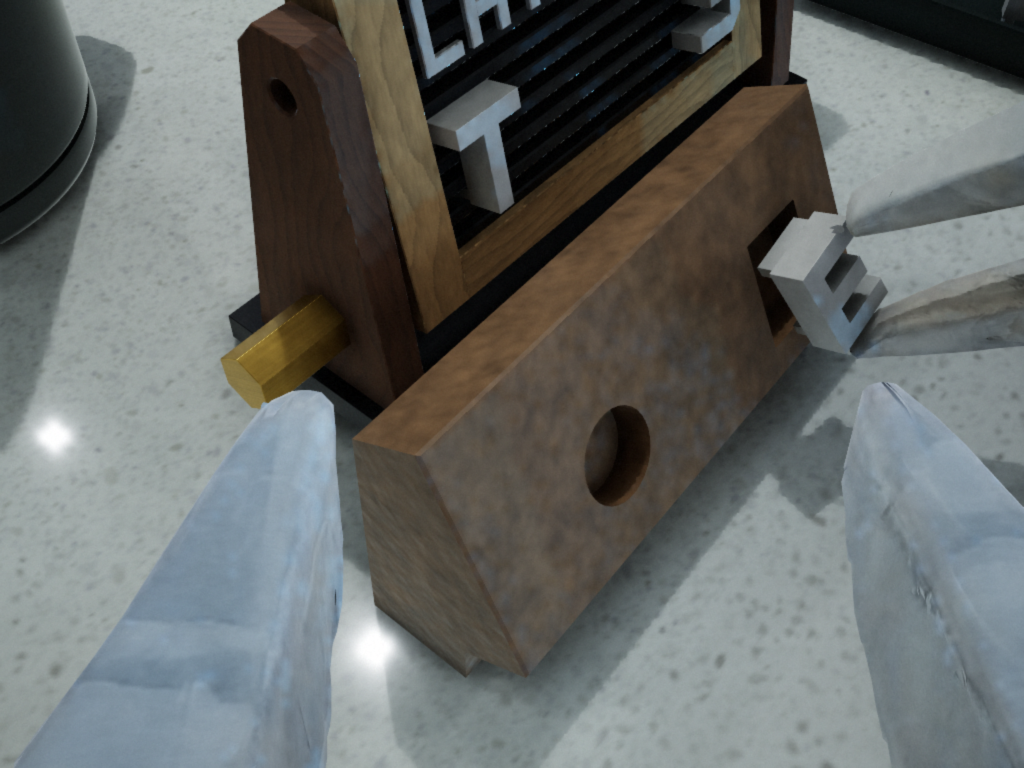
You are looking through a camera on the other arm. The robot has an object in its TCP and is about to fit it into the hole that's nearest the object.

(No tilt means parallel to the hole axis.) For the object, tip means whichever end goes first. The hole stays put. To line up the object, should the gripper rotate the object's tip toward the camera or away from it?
Rotate the tip 7° toward the camera.
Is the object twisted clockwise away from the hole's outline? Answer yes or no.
No
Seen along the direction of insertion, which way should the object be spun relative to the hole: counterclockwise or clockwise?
It should be spun clockwise.
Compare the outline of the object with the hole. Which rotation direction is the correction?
Clockwise
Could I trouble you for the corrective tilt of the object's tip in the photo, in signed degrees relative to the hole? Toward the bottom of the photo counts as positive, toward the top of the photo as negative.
+6°
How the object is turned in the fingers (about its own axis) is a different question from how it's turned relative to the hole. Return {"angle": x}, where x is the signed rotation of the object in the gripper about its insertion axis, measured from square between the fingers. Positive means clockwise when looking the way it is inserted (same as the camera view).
{"angle": -9}
